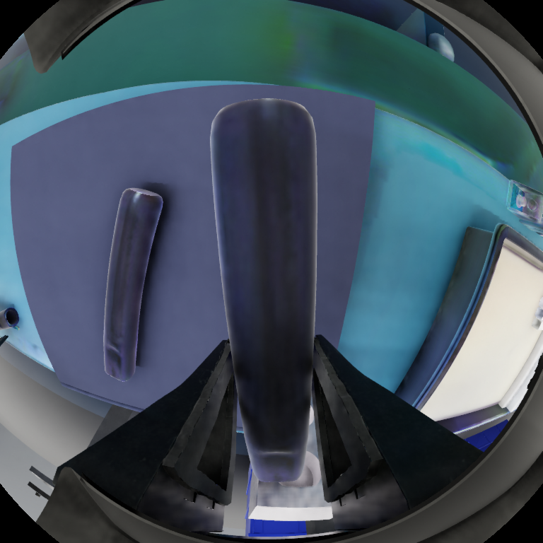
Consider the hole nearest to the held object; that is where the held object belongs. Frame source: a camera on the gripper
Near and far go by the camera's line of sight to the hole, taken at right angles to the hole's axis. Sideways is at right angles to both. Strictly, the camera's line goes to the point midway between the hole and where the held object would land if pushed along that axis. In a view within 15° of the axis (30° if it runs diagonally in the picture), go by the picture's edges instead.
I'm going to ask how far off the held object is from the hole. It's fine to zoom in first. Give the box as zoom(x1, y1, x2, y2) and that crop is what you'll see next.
zoom(180, 290, 430, 540)
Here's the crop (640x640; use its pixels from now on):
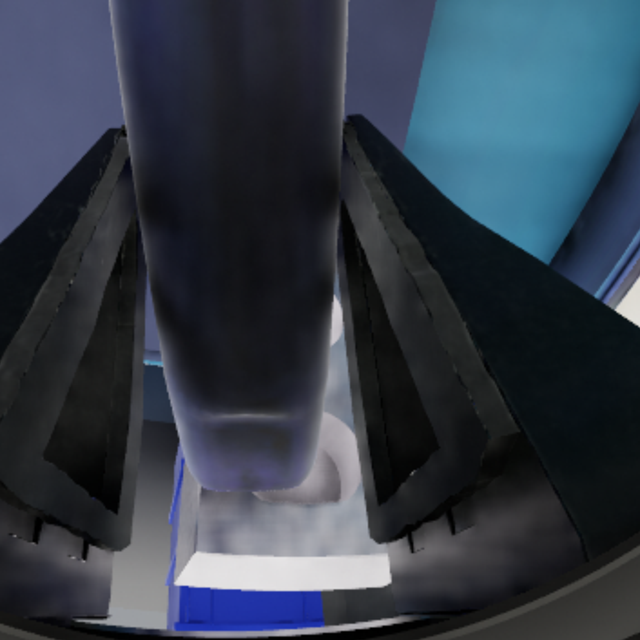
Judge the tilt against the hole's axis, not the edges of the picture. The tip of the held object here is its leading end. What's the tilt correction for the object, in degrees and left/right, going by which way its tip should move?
12° left
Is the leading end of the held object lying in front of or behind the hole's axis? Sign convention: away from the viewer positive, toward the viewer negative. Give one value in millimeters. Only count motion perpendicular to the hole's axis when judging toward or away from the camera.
-8.0
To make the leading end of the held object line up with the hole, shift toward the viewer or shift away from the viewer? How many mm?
8.0 mm away
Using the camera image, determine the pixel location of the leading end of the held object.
(250, 446)
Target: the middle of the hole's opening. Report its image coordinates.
(301, 457)
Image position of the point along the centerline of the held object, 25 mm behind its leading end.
(248, 401)
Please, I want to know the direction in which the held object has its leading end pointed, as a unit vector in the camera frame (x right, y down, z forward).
[0.04, 0.95, 0.30]
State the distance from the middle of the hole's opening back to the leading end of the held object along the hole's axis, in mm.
7.9
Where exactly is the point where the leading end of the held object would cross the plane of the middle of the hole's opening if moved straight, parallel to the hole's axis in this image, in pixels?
(244, 457)
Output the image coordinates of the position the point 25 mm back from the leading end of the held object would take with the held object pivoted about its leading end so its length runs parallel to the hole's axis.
(273, 402)
